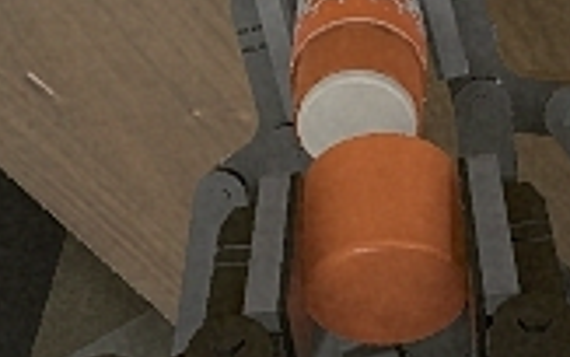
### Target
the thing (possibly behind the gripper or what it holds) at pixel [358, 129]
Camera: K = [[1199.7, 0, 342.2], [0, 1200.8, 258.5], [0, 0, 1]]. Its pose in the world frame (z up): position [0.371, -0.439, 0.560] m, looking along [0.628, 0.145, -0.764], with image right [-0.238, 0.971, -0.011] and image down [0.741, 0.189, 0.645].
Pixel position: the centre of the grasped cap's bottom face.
[382, 187]
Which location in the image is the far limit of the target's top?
[359, 178]
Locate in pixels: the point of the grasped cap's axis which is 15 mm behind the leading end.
[384, 254]
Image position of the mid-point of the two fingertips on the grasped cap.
[383, 230]
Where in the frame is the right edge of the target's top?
[418, 128]
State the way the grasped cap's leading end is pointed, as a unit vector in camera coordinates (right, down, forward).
[0.00, -0.78, 0.63]
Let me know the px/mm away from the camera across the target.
4.4
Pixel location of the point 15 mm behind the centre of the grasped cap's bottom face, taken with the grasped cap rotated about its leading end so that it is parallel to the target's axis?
[383, 242]
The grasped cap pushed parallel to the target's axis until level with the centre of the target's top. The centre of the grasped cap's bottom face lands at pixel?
[380, 119]
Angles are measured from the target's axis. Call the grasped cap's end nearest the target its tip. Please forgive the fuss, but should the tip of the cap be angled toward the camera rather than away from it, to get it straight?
No
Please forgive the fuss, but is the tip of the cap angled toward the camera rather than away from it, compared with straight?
Yes
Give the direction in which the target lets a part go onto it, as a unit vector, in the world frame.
[0.00, 0.00, -1.00]
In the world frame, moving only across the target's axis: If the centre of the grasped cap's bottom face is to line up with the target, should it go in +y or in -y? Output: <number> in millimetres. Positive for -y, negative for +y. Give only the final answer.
3
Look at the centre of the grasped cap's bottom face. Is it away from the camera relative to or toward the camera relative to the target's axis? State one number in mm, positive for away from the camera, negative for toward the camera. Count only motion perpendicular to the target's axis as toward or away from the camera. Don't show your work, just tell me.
-2
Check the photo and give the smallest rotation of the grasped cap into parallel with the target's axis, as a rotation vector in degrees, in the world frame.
[3, -10, 0]
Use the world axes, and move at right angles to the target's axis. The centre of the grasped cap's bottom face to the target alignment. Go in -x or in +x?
+x
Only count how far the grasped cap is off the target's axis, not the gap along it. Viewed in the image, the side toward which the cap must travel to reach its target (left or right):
Left
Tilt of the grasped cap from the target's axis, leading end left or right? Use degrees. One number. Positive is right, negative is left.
-1
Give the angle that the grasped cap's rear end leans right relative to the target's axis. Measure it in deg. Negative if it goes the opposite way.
1
